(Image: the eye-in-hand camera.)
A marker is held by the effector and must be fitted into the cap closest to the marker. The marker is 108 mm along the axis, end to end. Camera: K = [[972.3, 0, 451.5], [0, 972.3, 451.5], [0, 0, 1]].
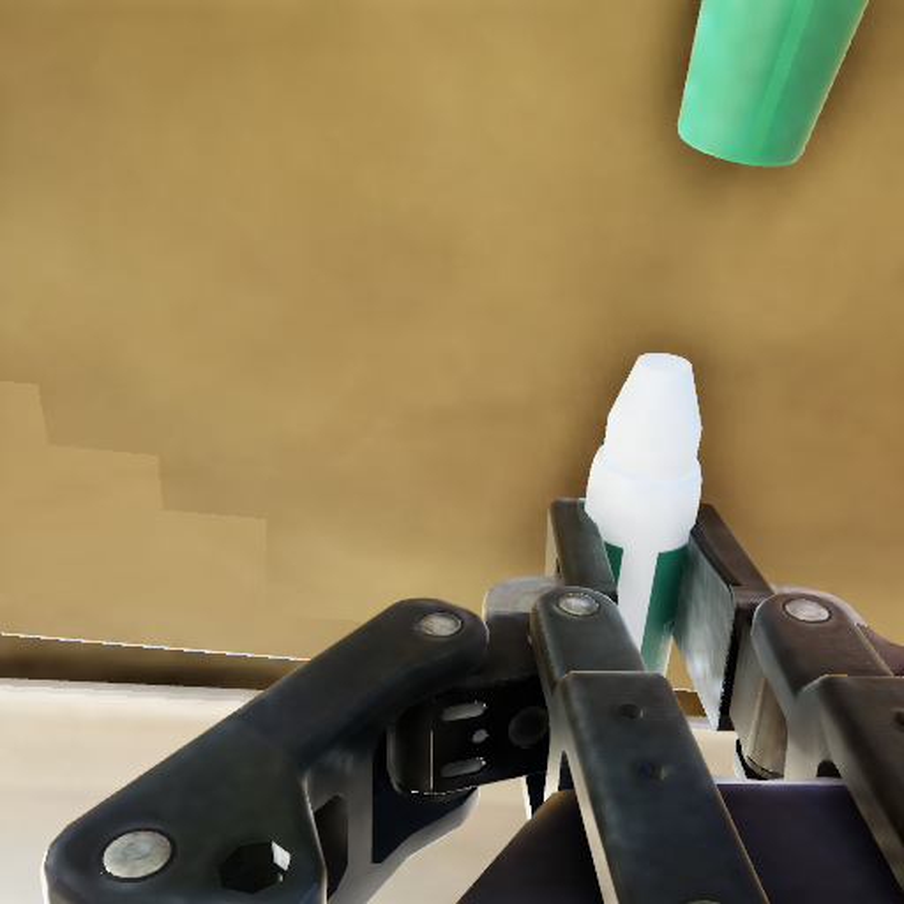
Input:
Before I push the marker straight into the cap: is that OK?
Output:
Not yet. Swing the marker's back end 7.2° left and 9.1° farther from the camera, pivoting on its leading end. Move the marker 0.7 mm right. Then slide it straight in.
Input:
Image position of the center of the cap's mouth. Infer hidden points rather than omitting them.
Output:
(738, 142)
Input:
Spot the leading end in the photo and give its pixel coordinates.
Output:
(664, 362)
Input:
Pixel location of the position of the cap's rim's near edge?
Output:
(732, 160)
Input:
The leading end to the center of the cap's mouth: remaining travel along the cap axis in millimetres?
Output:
34.5 mm
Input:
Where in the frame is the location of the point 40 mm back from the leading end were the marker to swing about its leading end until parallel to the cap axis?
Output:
(605, 553)
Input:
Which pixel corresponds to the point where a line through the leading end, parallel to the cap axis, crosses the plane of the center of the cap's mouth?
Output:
(733, 140)
